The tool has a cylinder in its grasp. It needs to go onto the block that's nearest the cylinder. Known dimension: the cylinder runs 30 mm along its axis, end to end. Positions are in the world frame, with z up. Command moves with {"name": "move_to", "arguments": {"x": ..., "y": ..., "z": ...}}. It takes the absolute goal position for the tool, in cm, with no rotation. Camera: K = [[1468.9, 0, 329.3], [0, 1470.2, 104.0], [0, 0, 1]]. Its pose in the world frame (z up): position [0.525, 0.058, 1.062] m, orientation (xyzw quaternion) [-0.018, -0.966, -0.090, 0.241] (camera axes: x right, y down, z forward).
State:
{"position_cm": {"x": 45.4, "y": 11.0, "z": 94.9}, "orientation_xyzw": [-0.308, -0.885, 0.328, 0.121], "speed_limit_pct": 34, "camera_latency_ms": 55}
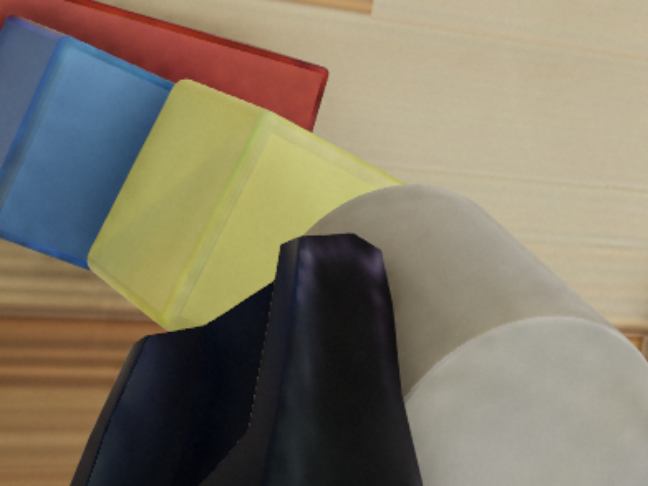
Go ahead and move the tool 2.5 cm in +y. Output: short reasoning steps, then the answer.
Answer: Now at {"x": 45.4, "y": 11.0, "z": 94.9}
Move by {"x": 0.0, "y": 2.5, "z": 0.0}
x: 45.4 + 0.0 = 45.4
y: 11.0 + 2.5 = 13.5
z: 94.9 + 0.0 = 94.9
So: {"name": "move_to", "arguments": {"x": 45.4, "y": 13.5, "z": 94.9}}
